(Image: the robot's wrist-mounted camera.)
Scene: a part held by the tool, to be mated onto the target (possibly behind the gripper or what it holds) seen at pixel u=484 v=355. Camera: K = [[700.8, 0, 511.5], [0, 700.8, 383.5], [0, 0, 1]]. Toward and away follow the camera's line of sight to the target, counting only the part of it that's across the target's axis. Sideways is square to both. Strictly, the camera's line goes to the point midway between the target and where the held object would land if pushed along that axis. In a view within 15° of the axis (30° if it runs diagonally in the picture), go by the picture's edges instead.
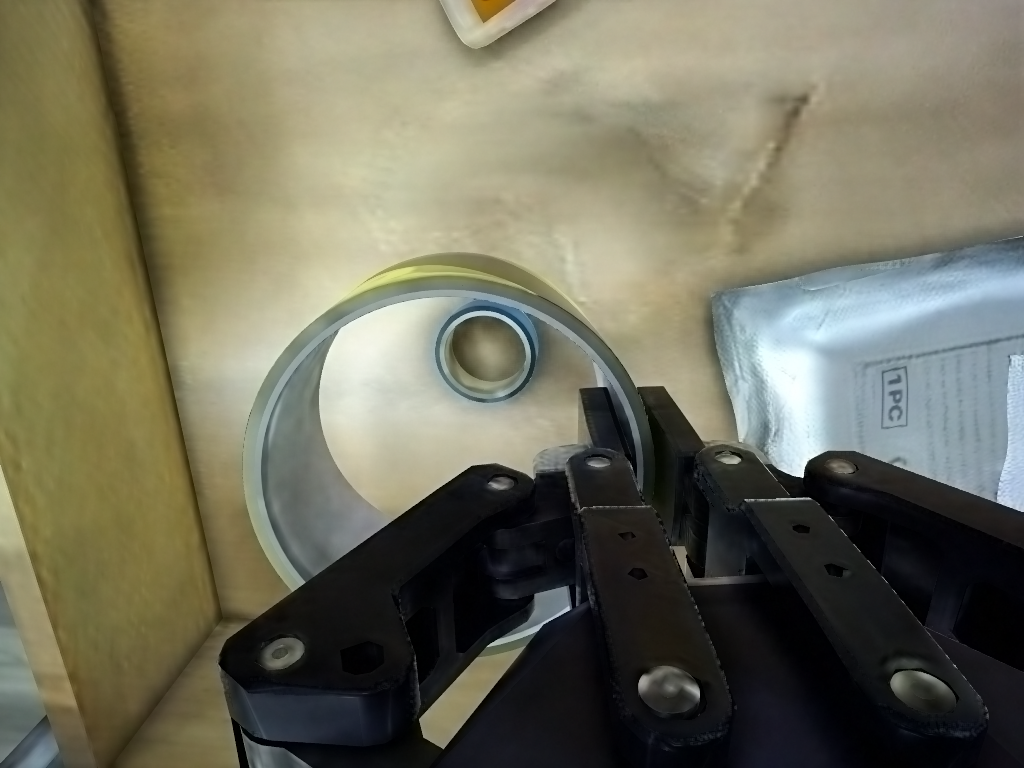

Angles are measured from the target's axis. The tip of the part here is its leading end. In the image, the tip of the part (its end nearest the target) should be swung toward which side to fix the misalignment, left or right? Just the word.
right

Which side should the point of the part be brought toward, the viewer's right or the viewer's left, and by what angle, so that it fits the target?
The viewer's right, 6°

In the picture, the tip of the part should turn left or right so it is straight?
right

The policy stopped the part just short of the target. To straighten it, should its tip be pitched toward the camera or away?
Its tip should be pitched toward the camera.

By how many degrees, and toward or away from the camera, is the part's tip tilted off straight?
8 degrees, away from the camera.

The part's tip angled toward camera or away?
away

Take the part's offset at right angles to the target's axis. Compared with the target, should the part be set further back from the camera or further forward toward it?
Further forward
